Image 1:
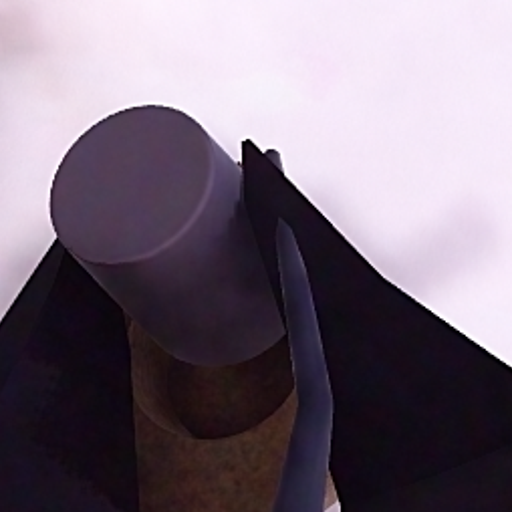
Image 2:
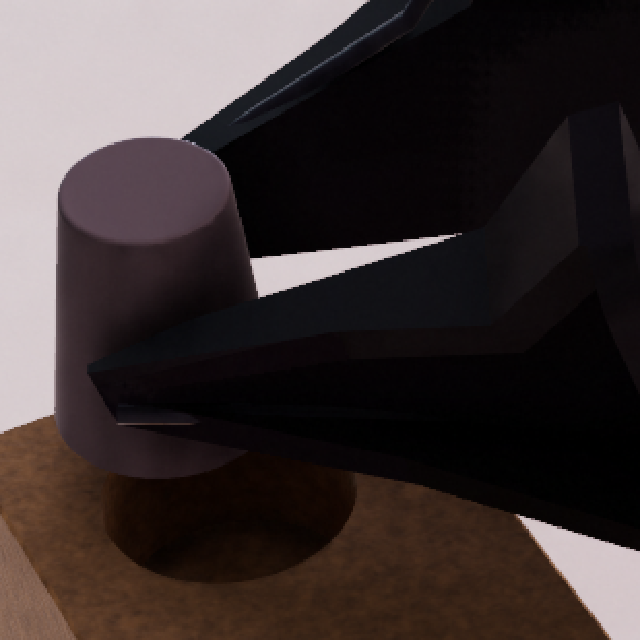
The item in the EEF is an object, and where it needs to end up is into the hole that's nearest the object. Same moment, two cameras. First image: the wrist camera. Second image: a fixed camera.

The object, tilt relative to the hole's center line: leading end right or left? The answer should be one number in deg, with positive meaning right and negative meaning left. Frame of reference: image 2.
-1

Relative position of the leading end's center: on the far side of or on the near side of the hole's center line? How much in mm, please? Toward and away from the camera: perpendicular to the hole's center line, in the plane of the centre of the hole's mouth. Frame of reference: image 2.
Far side, 7.3 mm

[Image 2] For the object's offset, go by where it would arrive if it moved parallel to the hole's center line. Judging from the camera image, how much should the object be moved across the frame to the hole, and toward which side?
6.1 mm toward the right

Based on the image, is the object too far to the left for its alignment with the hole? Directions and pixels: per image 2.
Yes
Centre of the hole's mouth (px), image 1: [211, 346]
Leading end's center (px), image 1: [220, 278]
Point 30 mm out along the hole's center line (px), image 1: [137, 287]
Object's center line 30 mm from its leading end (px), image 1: [142, 197]
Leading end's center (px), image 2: [167, 401]
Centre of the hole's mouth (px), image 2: [228, 493]
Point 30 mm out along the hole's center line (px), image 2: [204, 316]
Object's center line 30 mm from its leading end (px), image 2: [147, 219]
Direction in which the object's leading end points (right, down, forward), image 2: [0.08, 0.71, 0.69]
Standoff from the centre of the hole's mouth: 10.7 mm
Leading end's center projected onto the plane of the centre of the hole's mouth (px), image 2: [176, 463]
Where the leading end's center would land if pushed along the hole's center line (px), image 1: [239, 299]
